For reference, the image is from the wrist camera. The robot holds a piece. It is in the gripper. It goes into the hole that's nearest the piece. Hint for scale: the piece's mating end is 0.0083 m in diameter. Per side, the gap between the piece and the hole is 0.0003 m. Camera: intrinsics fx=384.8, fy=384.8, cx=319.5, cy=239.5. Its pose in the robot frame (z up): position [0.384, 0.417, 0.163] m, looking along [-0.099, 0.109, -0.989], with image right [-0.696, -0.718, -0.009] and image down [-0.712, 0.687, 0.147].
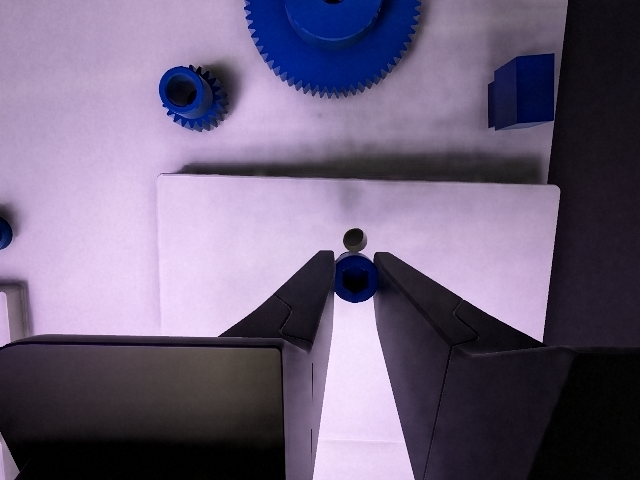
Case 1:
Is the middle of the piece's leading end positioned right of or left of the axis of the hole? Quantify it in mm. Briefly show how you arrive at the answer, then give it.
Leading end at [349, 263], hole at [355, 240]
Gap along the axis ≈ 16.9 mm
Pushed straight in, it lands at [346, 254]
Its miss has a component of 9.0 px left
Scale that way ≈ 2.65 px/mm
Offset = 9.0 / 2.65 = 3.4 mm
Answer: 3.4 mm left
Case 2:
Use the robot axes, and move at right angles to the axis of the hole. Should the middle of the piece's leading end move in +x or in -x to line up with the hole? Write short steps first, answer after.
Move right ≈ 3.4 mm, along [-0.70, -0.72, 0.00]
Move down in the image ≈ -5.4 mm, along [-0.72, 0.70, 0.00]
x: 3.4 × -0.7 + -5.4 × -0.72 = 1.5 mm
Answer: +x
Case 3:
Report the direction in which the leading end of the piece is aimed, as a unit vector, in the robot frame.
[-0.05, 0.03, -1.00]
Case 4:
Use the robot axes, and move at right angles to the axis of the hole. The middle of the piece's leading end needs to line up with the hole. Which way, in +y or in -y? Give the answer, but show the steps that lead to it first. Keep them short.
Move right ≈ 3.4 mm, along [-0.70, -0.72, 0.00]
Move down in the image ≈ -5.4 mm, along [-0.72, 0.70, 0.00]
y: 3.4 × -0.72 + -5.4 × 0.7 = -6.2 mm
Answer: -y
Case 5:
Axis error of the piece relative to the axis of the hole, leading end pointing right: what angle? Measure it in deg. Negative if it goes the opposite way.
1
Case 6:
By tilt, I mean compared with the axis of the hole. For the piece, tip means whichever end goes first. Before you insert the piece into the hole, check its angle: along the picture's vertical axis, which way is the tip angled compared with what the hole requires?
Down
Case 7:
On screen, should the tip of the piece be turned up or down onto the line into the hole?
up
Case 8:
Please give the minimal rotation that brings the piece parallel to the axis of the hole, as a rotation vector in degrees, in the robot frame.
[-2, -3, 0]
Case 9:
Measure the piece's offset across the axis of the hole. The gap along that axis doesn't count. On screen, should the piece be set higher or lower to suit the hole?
higher
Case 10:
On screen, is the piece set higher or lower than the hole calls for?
lower
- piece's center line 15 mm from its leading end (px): [351, 270]
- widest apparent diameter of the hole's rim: 24 px
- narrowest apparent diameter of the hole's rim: 23 px
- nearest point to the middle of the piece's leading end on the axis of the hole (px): [359, 247]
